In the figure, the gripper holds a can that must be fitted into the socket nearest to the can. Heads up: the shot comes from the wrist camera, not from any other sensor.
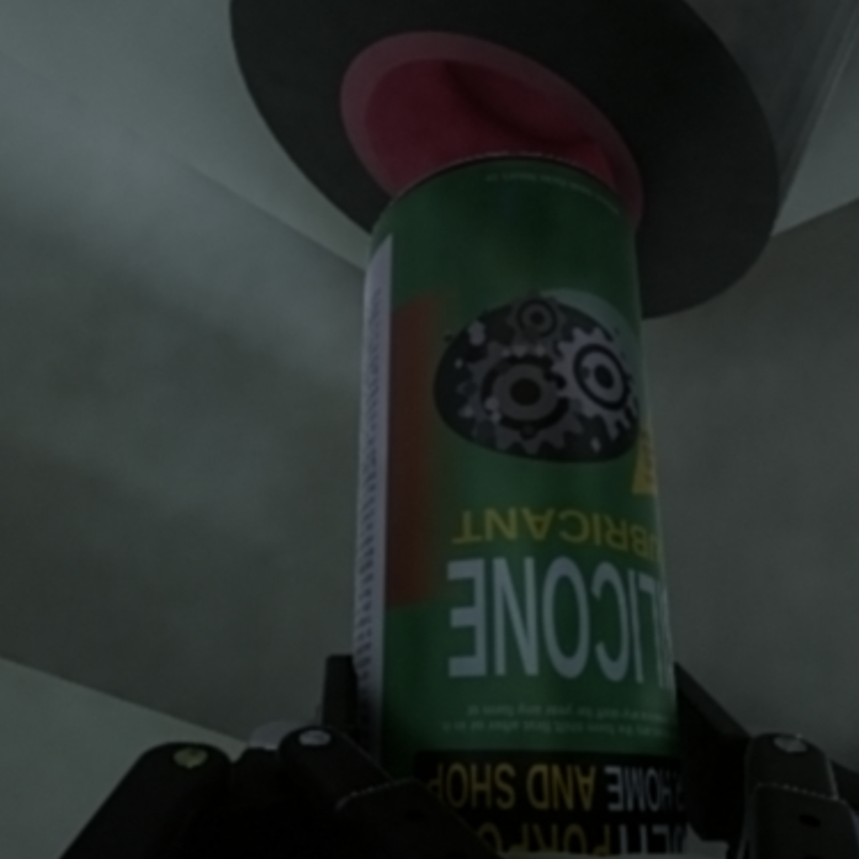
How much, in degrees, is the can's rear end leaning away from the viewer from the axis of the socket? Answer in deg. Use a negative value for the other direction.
-18
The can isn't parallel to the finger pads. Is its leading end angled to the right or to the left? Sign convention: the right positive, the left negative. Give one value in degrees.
0
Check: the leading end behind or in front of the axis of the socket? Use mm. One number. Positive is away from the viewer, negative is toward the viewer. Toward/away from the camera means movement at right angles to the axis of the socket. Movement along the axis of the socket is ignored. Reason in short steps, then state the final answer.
Leading end at [496, 255], socket at [486, 171]
Gap along the axis ≈ 20.2 mm
Pushed straight in, it lands at [528, 184]
Its miss has a component of 7.5 px toward the viewer
Scale that way ≈ 2.33 px/mm
Offset = 7.5 / 2.33 = 3.2 mm
Final answer: -3.2
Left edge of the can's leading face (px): [371, 234]
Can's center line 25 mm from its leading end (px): [498, 341]
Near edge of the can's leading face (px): [531, 147]
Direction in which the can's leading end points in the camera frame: [0.02, -0.96, 0.28]
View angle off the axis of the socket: 59°
